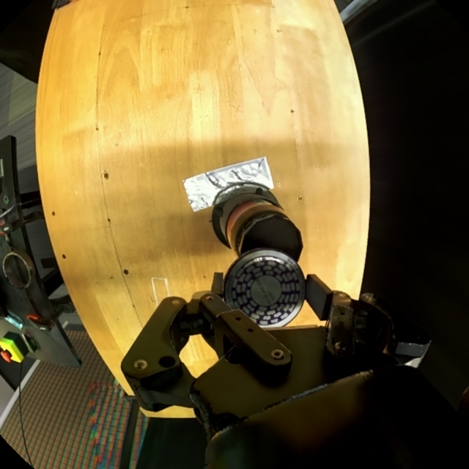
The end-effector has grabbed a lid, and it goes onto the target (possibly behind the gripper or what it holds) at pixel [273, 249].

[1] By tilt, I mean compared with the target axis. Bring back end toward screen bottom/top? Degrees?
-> Toward screen bottom, 25°

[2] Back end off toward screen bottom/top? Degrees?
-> Toward screen top, 25°

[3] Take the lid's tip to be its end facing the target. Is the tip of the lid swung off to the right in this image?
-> Yes.

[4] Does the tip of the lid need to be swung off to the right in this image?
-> No.

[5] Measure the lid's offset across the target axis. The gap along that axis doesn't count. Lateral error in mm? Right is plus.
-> -15 mm

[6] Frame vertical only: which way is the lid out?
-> Toward the bottom

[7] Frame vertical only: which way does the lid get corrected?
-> Toward the top
